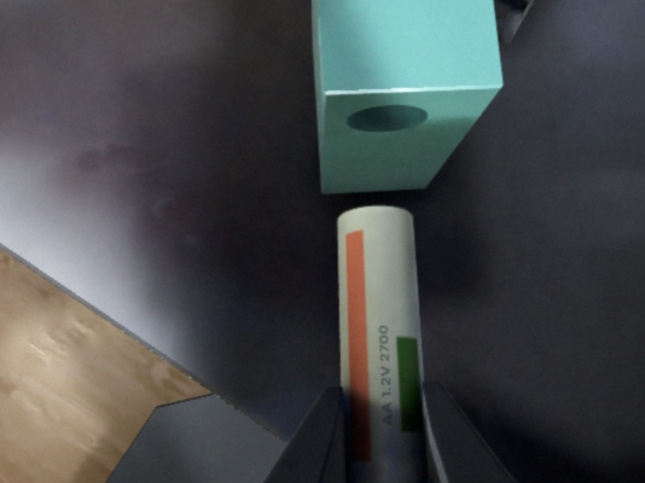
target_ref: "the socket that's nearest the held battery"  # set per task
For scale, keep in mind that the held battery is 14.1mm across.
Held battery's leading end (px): [375, 216]
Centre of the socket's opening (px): [387, 119]
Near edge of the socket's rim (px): [386, 105]
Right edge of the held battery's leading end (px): [412, 214]
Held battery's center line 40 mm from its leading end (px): [385, 441]
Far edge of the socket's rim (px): [387, 131]
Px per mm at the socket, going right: 4.7
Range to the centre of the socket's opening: 13.8 cm
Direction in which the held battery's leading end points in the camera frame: [-0.04, -0.93, 0.37]
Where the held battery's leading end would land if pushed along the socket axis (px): [366, 101]
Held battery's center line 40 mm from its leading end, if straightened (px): [391, 437]

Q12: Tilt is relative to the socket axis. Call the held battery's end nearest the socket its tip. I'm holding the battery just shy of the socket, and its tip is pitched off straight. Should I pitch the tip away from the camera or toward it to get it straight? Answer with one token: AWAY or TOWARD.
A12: TOWARD

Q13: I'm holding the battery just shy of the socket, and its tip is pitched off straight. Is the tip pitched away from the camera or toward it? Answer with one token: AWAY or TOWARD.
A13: AWAY

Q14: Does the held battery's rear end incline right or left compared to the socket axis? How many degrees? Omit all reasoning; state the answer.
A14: Left, 1.5°

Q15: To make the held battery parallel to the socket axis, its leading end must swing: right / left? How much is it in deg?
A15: Left, 1.5°

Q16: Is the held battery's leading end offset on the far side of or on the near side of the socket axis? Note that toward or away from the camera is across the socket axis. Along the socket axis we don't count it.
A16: Near side

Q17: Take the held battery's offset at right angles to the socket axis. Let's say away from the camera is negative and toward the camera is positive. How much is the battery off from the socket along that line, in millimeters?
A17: +12.3 mm
